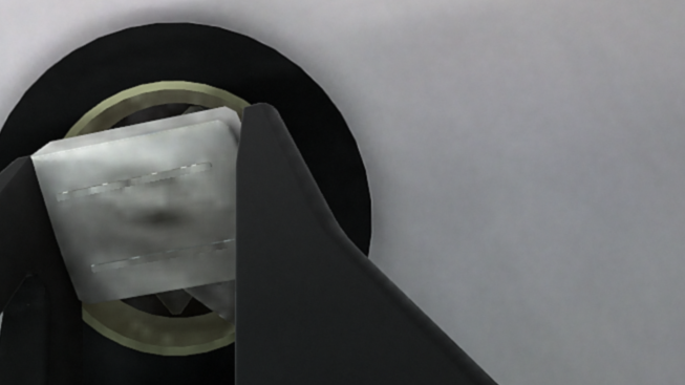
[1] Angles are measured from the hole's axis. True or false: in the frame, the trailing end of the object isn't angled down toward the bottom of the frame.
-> False

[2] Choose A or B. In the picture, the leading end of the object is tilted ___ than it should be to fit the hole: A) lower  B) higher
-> B

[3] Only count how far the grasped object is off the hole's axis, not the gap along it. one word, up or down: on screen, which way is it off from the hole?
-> up

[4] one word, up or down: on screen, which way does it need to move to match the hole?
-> down

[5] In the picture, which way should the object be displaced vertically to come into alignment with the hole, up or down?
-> Down

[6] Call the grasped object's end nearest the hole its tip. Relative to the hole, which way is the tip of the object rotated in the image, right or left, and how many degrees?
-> Right, 8.0 degrees
